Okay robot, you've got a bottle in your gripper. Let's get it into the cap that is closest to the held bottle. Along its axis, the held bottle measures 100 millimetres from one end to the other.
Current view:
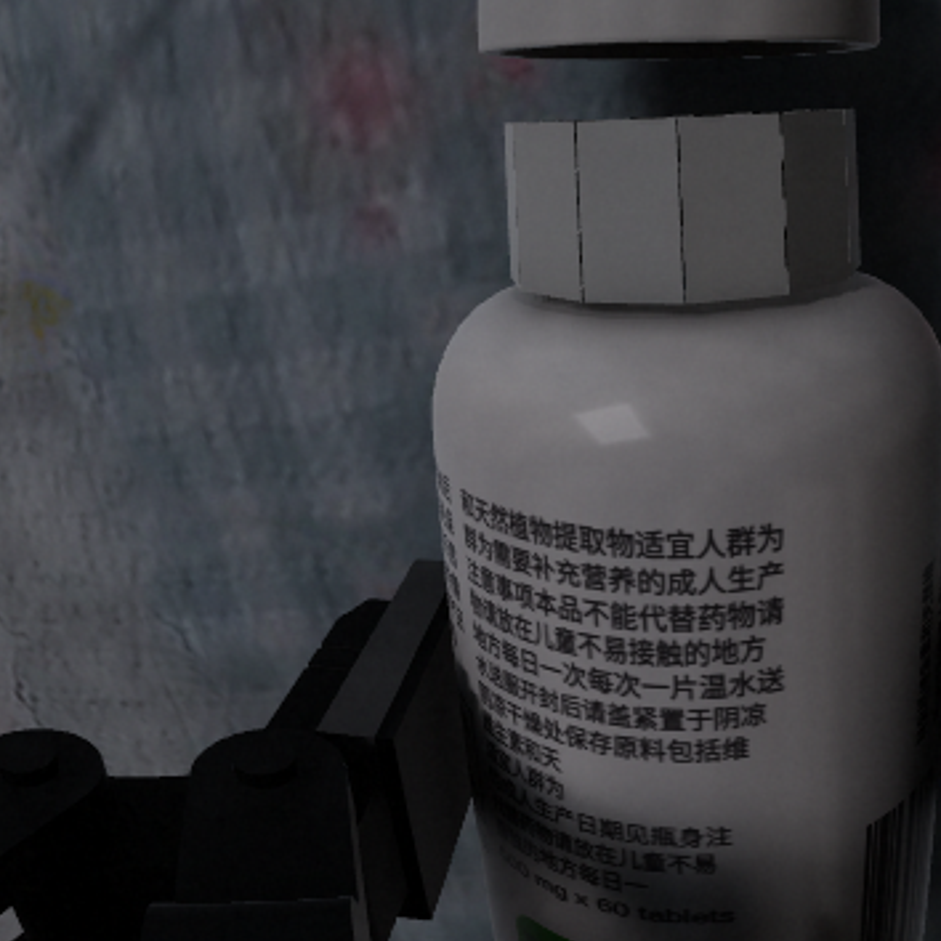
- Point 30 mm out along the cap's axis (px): (684, 363)
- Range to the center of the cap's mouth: 10.0 cm
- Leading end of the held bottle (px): (679, 116)
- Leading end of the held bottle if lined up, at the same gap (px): (680, 115)
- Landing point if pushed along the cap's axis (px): (677, 50)
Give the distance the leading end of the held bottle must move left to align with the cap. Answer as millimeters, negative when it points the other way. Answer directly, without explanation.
-0.1
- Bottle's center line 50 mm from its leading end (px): (697, 613)
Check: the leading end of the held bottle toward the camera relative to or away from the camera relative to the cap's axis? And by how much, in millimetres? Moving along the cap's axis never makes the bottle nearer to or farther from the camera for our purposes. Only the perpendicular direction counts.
Hard to tell from this view: somewhere between 14.0 mm toward and 9.0 mm away. I'd look again from closer, or from another side.
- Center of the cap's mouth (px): (679, 51)
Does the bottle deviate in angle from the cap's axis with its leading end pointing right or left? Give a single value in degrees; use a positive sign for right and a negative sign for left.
-1.1
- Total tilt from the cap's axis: 1.3°
